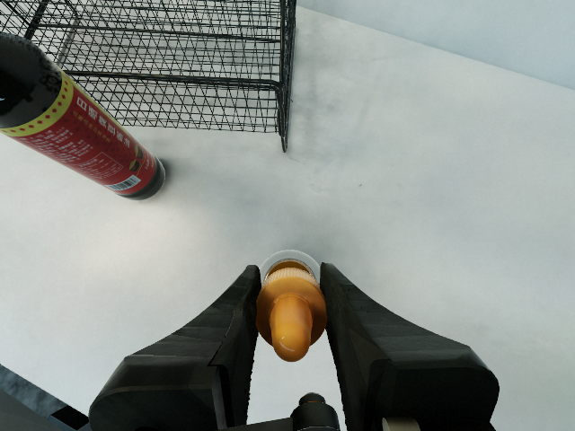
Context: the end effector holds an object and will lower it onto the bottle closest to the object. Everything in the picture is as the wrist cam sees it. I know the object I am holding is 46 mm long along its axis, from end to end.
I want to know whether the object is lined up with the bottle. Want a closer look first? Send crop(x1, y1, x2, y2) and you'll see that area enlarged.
crop(220, 220, 350, 350)
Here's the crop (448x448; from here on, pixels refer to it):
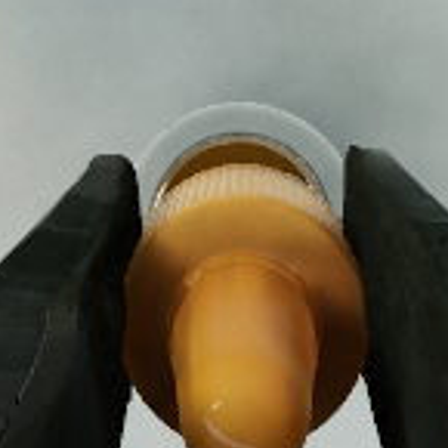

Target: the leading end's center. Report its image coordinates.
(243,275)

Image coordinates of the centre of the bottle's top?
(239,225)

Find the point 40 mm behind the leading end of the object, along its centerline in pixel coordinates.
(244,409)

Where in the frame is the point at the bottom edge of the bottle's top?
(239,314)

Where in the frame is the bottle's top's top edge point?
(238,141)

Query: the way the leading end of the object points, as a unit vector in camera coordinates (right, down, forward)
[0.01, 0.04, 1.00]

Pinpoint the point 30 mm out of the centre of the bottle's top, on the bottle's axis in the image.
(238,226)

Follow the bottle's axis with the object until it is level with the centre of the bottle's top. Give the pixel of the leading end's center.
(243,270)

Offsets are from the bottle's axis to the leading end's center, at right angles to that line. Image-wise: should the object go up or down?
Up

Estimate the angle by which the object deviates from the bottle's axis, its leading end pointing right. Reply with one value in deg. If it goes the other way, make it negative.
0

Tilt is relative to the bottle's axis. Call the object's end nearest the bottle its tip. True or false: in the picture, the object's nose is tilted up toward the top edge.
True

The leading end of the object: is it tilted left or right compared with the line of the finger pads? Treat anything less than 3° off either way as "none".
none

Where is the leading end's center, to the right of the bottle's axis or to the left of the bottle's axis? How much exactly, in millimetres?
right, 1 mm
